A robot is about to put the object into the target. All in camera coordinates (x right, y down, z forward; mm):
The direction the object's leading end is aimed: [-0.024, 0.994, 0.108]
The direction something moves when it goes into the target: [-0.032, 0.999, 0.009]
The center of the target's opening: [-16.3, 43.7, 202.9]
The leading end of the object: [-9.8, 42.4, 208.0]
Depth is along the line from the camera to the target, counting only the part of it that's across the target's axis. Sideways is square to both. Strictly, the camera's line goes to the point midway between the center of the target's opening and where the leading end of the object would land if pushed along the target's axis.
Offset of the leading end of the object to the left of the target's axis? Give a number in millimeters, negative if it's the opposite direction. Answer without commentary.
-6.8
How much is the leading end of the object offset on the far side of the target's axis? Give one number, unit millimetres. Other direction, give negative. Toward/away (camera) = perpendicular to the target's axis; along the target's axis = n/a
4.7
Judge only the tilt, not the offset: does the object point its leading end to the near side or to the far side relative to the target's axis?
Far side
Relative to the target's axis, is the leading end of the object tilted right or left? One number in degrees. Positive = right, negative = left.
1
